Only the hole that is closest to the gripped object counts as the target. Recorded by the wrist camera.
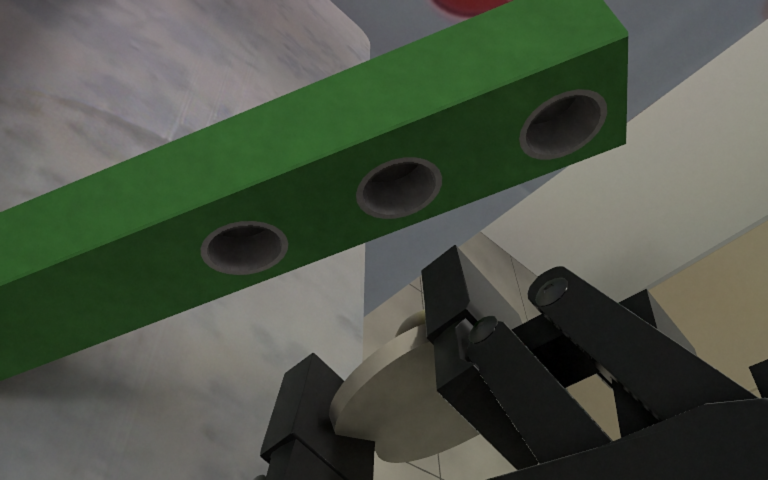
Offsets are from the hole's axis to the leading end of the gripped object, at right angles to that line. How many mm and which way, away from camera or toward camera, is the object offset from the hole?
7.6 mm away from the camera.
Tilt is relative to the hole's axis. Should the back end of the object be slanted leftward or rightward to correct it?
It should be slanted leftward.
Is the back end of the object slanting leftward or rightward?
It slants rightward.
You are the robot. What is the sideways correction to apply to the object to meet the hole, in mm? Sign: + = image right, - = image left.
+3.8 mm
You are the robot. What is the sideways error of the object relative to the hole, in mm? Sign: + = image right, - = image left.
-3.8 mm
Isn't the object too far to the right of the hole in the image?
No
